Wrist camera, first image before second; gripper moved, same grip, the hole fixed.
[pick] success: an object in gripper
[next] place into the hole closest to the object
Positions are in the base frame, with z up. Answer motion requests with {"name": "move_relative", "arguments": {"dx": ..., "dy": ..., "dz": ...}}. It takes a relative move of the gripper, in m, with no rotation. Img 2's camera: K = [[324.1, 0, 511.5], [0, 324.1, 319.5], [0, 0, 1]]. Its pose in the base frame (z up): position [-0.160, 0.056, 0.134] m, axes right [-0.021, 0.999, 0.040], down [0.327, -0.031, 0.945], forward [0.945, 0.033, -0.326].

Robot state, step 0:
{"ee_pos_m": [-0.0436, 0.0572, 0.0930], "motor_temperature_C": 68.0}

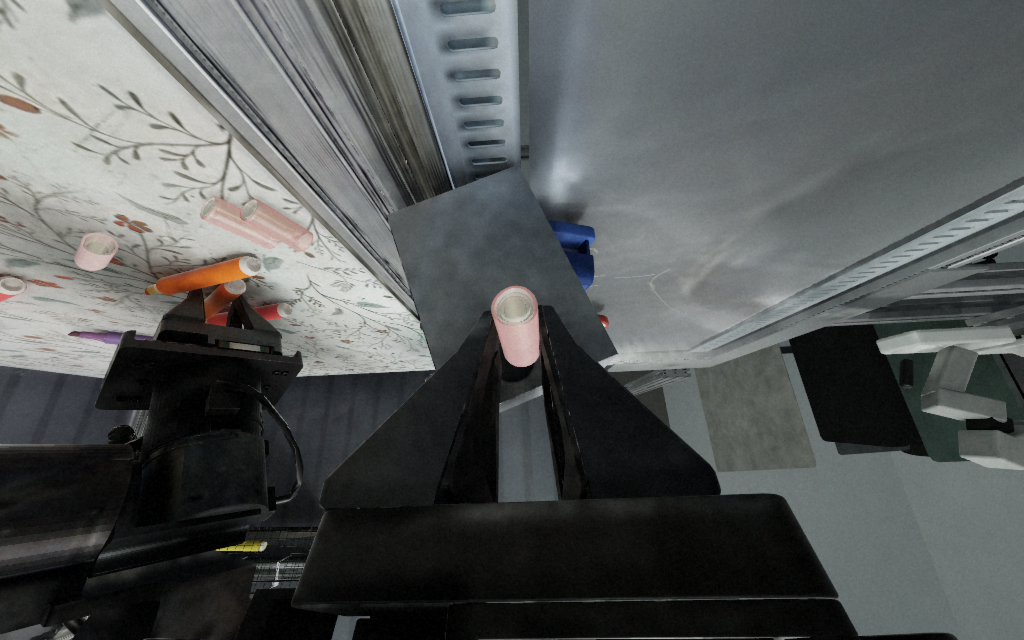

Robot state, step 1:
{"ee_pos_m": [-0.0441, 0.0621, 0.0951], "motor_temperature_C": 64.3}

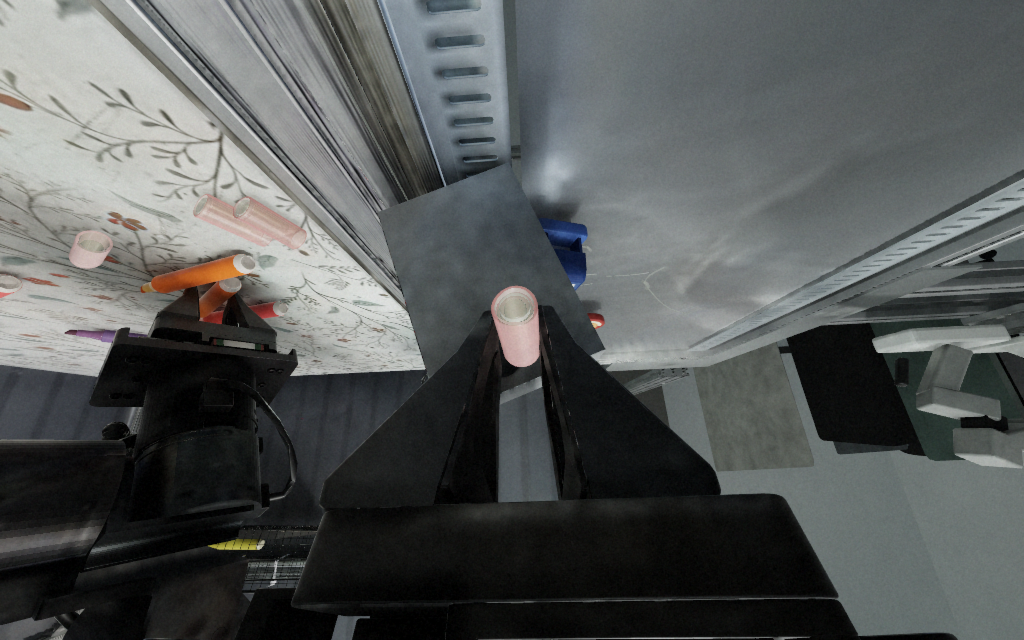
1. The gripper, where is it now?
[-0.0441, 0.0621, 0.0951]
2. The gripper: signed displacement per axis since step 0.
[-0.0005, 0.0049, 0.0021]
